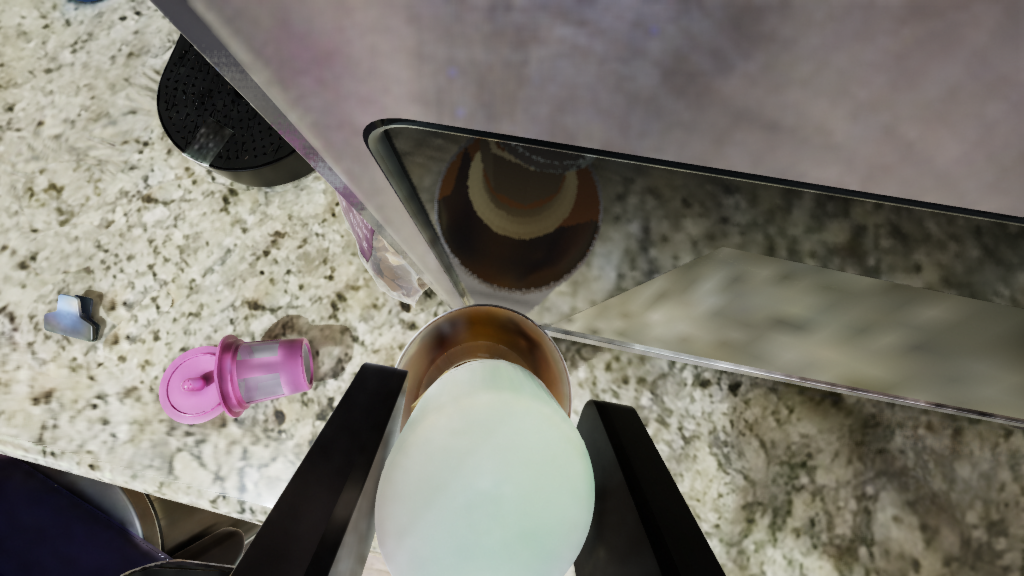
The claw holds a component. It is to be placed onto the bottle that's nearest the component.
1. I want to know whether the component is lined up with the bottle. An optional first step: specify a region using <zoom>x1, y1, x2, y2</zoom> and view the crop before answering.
<zoom>360, 270, 610, 520</zoom>
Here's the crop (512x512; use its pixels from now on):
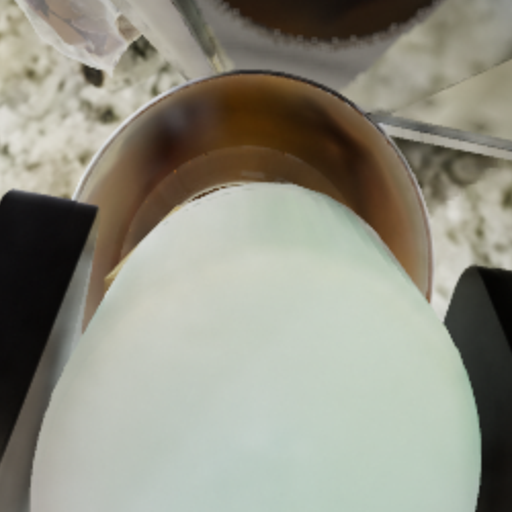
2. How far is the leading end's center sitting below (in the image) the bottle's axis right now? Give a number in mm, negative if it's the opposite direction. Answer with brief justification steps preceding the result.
Leading end at (257, 344), bottle at (223, 327)
Gap along the axis ≈ 3.9 mm
Pushed straight on, it lands at (258, 336)
Its miss has a component of 9.6 px down in the image
Scale that way ≈ 10.45 px/mm
Offset = 9.6 / 10.45 = 0.9 mm
Answer: 0.9
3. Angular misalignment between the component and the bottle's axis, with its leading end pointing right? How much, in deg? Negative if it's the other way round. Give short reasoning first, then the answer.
Leading end at (257, 344)
20 mm back along its center line: (274, 435)
If it were straight, that would be at (249, 405)
The difference has a component of 25.0 px right
At about 14.19 px/mm, that's 25.0 / 14.19 = 1.8 mm
Its tail end leans asin(1.8 / 20) = 5° that way, so its leading end points left
Answer: -5
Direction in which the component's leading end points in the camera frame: [-0.13, 0.06, 0.99]
